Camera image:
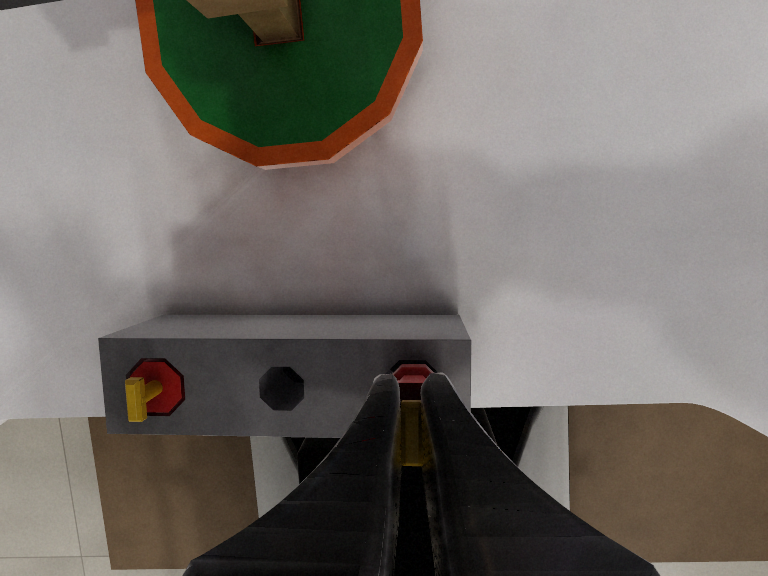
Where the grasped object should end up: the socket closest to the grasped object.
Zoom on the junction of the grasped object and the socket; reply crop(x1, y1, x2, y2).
crop(280, 306, 550, 576)
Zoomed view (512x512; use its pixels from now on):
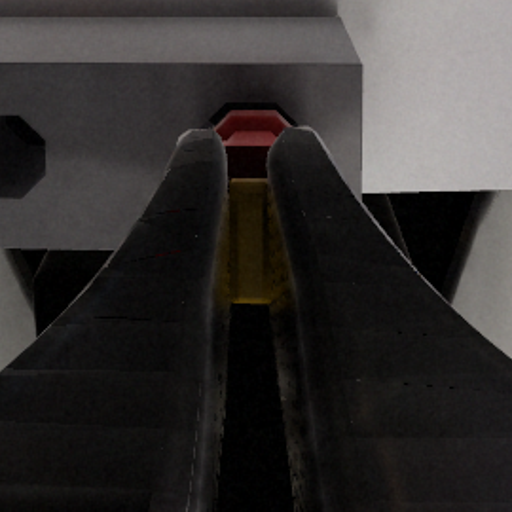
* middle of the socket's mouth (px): [251, 159]
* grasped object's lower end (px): [254, 162]
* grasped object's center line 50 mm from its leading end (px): [250, 235]
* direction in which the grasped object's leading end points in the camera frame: [0.07, 0.04, 1.00]
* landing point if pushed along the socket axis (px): [254, 156]

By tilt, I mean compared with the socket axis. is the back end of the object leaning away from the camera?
no

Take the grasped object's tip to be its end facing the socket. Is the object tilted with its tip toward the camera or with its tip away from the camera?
It's tilted 9.7° with its tip away from the camera.
